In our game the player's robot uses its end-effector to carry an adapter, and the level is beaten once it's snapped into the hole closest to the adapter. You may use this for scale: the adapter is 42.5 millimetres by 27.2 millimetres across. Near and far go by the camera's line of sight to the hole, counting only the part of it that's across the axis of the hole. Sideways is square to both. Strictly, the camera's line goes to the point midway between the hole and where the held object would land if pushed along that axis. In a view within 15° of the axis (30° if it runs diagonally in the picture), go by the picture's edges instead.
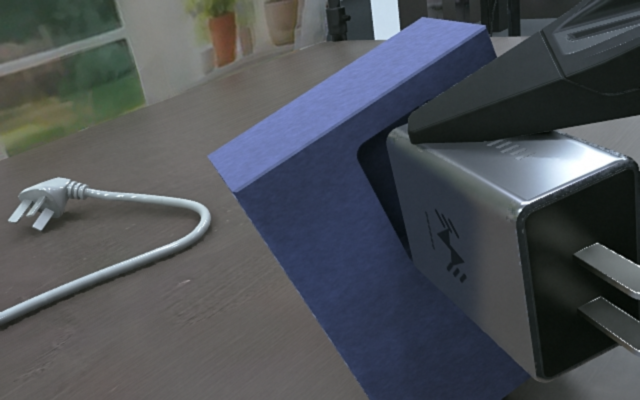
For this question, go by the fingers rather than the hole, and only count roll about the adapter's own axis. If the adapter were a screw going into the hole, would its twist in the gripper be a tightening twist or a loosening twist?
It would be a tightening twist of 5 degrees.
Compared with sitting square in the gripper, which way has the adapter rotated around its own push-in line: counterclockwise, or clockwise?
It has rotated clockwise, by 5 degrees.
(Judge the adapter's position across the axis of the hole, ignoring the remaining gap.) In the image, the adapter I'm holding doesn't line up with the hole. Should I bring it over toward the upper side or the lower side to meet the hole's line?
lower
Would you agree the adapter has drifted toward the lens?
Yes
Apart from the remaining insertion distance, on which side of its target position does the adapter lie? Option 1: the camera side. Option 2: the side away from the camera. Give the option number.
1
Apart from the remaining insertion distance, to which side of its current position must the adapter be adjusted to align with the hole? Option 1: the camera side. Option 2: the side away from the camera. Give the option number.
2
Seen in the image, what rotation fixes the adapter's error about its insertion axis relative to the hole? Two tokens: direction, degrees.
anticlockwise 12
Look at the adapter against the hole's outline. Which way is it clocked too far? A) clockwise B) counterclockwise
A
